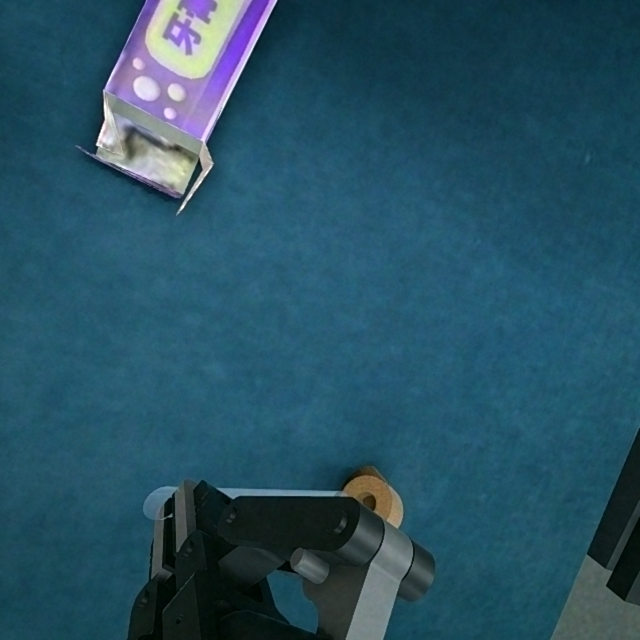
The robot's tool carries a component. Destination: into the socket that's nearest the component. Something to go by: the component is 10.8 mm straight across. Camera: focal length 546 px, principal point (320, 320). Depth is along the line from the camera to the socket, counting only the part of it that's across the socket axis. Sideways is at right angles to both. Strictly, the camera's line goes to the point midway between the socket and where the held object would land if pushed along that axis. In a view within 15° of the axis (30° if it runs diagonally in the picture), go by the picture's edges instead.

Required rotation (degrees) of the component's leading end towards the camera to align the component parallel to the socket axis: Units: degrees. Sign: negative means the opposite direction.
5.1

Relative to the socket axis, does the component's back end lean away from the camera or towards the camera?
Towards

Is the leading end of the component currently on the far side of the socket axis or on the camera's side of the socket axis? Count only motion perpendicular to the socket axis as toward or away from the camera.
Far side

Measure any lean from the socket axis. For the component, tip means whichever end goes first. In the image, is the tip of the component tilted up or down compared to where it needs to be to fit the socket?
up
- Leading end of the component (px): (340, 500)
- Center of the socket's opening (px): (365, 503)
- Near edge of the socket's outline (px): (374, 509)
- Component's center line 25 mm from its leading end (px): (326, 500)
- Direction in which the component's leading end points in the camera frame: [0.38, 0.29, 0.88]
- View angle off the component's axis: 20.0°
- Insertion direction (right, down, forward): [0.37, 0.46, 0.81]
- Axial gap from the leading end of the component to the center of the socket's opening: 6 mm
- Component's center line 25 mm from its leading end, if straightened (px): (326, 492)
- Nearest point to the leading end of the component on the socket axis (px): (362, 501)
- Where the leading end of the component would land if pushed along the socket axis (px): (343, 501)
